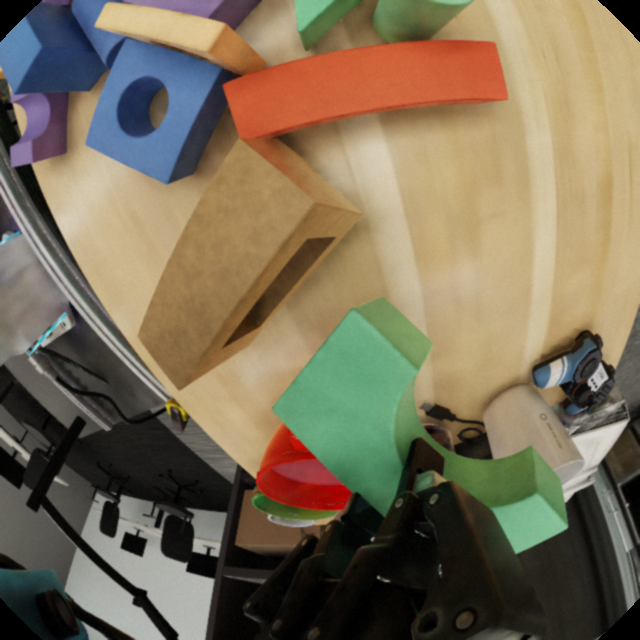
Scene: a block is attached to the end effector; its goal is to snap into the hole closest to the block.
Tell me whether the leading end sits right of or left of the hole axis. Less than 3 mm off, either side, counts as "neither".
left

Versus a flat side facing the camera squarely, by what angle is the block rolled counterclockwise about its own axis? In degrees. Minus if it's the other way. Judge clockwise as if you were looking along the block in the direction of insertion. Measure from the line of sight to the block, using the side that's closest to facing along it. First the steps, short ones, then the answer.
Across its leading end, its midline runs from (290, 394) to (368, 299)
Square to the camera, that would run from (272, 403) to (375, 302)
So it's rolled about 34° counterclockwise
Answer: 34

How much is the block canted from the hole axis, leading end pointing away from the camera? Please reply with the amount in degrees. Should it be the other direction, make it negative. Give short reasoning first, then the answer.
Leading end at (324, 353)
50 mm back along its center line: (394, 423)
If it were straight, that would be at (390, 420)
The difference has a component of 7.2 px closer to the camera
At about 0.7 px/mm, that's 7.2 / 0.7 = 10.3 mm
Its back end leans asin(10.3 / 50) = 12° that way, so its leading end points farther from the camera
Answer: 12

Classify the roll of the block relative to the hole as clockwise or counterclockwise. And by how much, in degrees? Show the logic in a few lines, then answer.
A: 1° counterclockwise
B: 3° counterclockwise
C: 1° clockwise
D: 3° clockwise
Across its leading end, its midline runs from (290, 394) to (368, 299)
Matched to the hole, that would run from (288, 396) to (369, 298)
So it's rolled about 3° counterclockwise
Answer: B

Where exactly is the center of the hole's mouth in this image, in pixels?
(277, 292)

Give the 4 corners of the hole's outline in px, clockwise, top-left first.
(307, 238), (337, 236), (260, 326), (220, 349)

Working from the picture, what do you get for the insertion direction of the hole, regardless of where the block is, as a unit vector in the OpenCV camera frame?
[-0.69, -0.72, 0.05]

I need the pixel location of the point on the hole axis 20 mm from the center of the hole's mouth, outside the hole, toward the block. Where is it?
(304, 320)

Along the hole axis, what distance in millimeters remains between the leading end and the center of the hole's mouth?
39.2 mm

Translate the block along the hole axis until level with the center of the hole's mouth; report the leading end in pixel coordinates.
(271, 298)

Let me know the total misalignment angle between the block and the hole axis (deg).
12°
